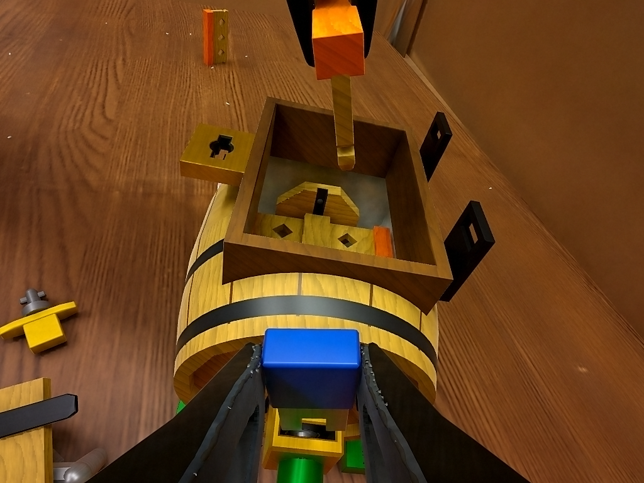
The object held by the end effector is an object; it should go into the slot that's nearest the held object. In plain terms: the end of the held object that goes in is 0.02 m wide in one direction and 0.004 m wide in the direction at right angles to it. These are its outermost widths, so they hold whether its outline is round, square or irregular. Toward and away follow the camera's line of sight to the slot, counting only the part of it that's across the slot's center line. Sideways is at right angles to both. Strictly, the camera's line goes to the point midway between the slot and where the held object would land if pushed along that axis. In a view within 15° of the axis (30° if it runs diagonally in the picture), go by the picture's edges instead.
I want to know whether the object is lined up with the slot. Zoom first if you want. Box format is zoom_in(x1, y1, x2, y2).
zoom_in(220, 273, 430, 483)
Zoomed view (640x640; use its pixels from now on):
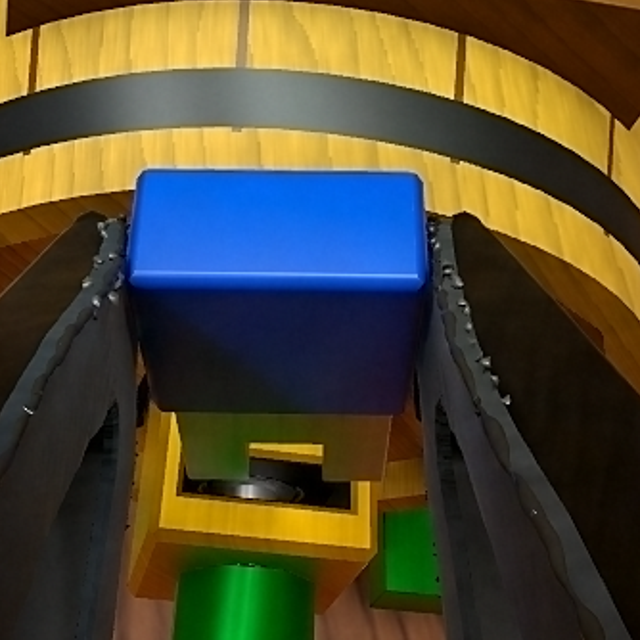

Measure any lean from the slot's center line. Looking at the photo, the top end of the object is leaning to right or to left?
left

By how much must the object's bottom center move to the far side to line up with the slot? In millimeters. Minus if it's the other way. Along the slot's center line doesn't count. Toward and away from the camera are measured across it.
7.0

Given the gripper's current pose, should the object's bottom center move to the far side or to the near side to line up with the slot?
Far side

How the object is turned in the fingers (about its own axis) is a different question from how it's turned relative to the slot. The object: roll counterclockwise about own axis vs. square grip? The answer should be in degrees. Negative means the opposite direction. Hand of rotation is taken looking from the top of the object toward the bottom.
-1

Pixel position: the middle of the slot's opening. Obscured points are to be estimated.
[269, 477]

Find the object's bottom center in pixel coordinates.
[286, 470]

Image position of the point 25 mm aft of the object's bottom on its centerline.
[282, 369]

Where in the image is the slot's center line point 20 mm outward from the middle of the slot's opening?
[301, 418]

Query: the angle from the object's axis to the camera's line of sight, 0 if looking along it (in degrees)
19°

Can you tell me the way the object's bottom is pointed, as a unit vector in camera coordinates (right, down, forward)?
[0.00, 0.71, 0.71]

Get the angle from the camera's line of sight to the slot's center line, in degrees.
20°

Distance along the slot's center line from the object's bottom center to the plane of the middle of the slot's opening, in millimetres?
23.5 mm

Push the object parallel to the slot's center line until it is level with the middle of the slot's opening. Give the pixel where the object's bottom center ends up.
[248, 536]

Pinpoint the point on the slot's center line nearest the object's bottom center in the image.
[308, 406]

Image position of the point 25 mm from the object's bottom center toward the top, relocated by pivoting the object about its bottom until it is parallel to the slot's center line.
[340, 377]

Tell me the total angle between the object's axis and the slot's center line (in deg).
12°

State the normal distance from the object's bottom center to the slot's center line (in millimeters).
7.1 mm
